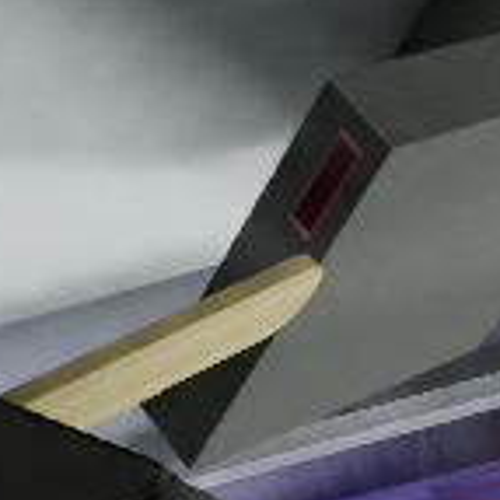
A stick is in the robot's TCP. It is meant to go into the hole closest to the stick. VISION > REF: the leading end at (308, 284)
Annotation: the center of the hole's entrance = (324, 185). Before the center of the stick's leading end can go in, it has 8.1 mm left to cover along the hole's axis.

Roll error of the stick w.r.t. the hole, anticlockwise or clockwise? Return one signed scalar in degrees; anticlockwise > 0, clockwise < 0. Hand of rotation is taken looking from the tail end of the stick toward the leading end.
-0.8
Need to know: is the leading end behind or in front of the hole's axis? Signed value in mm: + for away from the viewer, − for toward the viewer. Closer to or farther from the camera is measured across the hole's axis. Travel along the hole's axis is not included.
-2.5
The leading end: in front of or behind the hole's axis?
In front
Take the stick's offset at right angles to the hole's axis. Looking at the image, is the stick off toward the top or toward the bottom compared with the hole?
It's off toward the bottom of the image.
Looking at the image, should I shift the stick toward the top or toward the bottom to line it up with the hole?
Shift it toward the top of the image.
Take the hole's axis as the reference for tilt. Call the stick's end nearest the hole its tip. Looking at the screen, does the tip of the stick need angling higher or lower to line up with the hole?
Lower
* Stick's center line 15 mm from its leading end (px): (190, 341)
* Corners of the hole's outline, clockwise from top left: (339, 136), (357, 156), (309, 233), (292, 214)
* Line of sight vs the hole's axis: 45.6°
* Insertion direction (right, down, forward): [0.68, -0.20, 0.71]
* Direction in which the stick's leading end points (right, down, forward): [0.62, -0.26, 0.74]
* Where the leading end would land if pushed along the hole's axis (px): (370, 261)
